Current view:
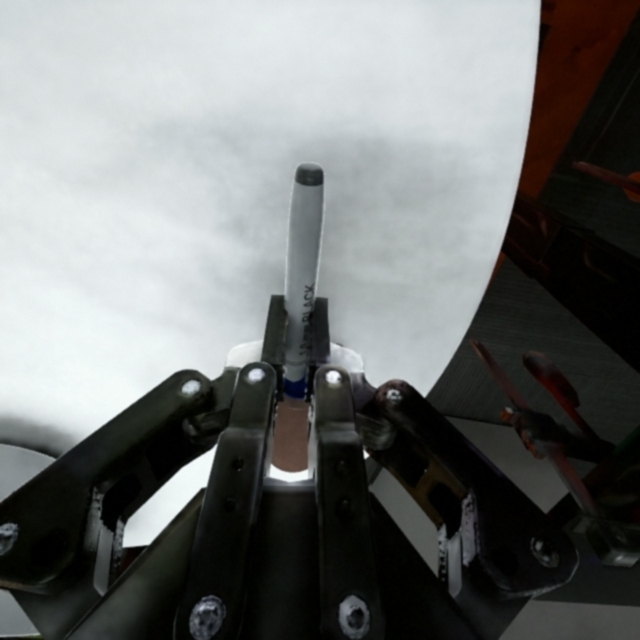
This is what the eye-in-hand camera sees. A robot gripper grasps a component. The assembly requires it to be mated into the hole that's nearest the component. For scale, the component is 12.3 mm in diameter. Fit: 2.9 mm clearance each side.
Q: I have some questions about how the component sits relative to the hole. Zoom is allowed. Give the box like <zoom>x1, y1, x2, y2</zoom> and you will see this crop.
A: <zoom>220, 300, 340, 420</zoom>
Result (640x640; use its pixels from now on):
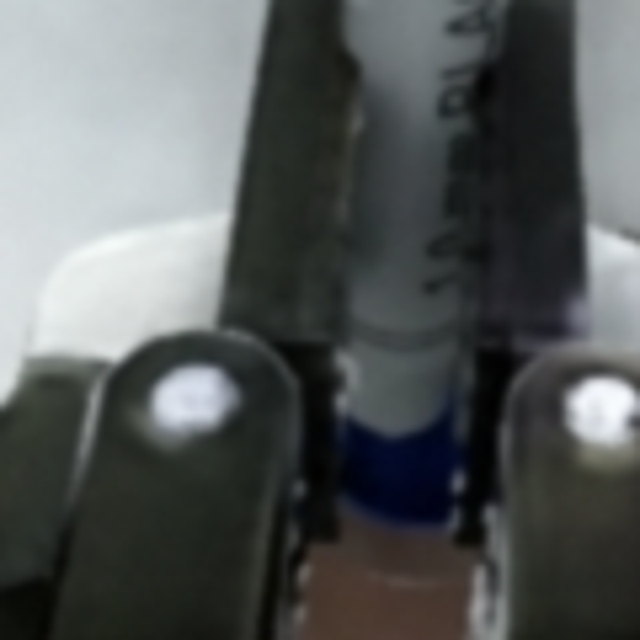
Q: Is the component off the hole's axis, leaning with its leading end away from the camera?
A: yes
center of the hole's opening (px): [423, 447]
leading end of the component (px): [392, 432]
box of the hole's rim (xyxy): [324, 379, 522, 522]
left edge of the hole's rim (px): [324, 439]
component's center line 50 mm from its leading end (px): [424, 25]
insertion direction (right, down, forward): [-0.11, 0.82, 0.56]
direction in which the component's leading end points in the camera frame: [-0.10, 0.70, 0.70]
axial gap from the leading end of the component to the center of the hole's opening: 1.9 mm
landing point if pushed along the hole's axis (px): [390, 447]
